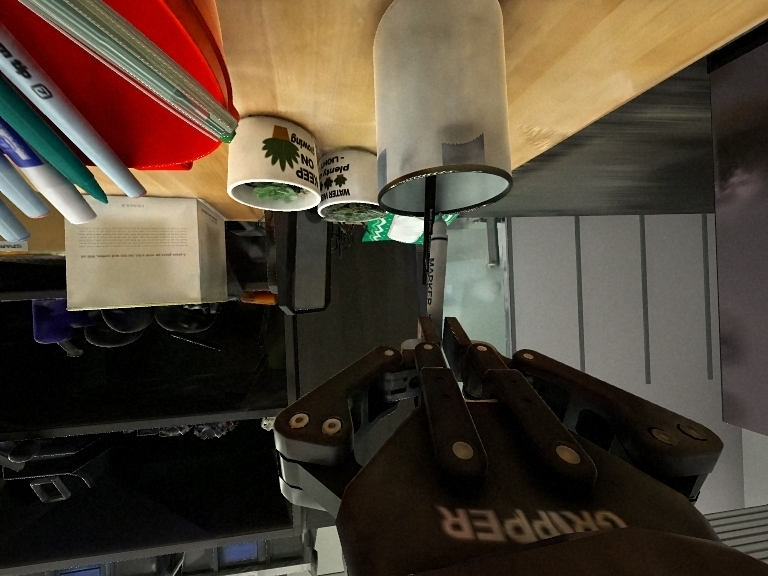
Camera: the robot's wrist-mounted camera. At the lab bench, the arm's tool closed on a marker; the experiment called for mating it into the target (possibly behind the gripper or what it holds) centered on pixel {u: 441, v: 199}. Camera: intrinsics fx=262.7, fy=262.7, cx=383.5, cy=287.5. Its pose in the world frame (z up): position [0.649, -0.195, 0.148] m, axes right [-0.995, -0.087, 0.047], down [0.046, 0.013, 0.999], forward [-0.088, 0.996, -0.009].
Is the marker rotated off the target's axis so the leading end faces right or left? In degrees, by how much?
5° right

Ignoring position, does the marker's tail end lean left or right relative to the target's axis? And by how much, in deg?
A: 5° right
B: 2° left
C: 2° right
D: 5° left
D

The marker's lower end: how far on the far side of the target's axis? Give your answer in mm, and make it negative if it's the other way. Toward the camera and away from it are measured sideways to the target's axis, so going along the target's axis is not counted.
17

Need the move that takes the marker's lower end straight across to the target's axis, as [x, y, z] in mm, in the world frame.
[4.1, -16.6, 0.0]

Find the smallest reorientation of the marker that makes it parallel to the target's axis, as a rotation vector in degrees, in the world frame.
[0, -6, 0]

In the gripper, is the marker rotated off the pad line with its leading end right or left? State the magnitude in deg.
1° right

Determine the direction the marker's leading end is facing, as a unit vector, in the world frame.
[-0.10, 0.00, -1.00]

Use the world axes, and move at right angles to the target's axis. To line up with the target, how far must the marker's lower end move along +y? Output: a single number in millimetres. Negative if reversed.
-17

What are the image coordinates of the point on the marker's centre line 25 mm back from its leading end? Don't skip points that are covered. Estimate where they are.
(438, 251)

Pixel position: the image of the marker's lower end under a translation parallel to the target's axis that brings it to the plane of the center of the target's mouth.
(440, 208)

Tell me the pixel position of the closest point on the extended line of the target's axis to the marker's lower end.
(442, 204)
